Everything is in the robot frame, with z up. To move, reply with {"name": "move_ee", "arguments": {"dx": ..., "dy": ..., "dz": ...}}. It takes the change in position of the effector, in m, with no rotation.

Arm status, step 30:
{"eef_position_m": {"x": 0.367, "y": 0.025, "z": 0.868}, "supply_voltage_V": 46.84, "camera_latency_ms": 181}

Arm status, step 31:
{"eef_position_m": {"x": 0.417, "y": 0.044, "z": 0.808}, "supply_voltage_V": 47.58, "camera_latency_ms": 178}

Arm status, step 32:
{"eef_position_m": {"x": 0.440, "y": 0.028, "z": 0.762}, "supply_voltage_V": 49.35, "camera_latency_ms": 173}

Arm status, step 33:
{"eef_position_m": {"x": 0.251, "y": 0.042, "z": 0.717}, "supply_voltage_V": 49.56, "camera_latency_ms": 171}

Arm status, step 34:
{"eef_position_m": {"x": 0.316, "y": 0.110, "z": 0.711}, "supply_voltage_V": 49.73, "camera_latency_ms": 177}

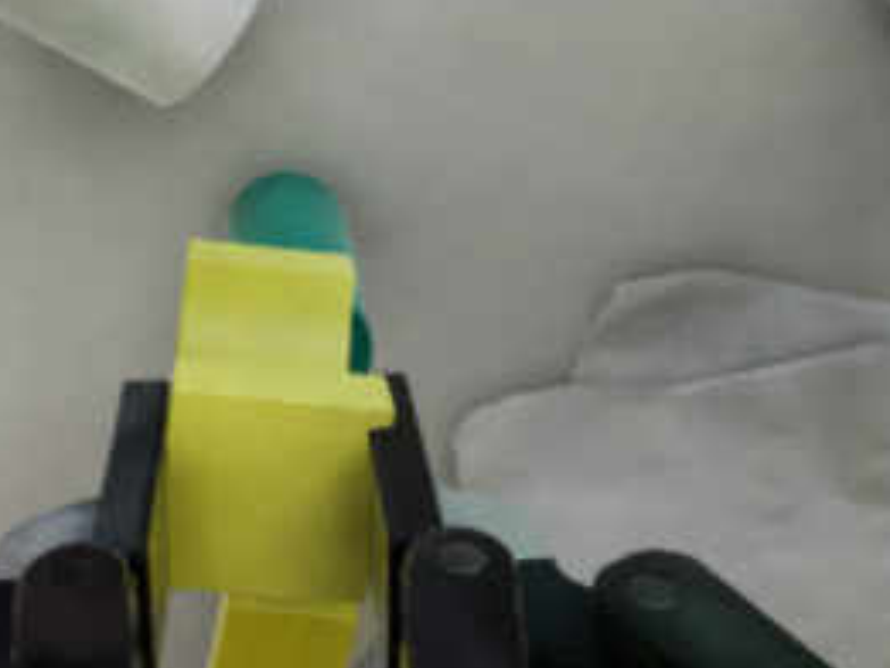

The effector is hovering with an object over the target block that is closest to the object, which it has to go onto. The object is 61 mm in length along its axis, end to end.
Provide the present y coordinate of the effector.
0.110
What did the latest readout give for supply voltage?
49.73 V
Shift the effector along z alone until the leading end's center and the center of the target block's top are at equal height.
{"name": "move_ee", "arguments": {"dx": 0.000, "dy": 0.000, "dz": -0.002}}
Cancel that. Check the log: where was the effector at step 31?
{"x": 0.417, "y": 0.044, "z": 0.808}
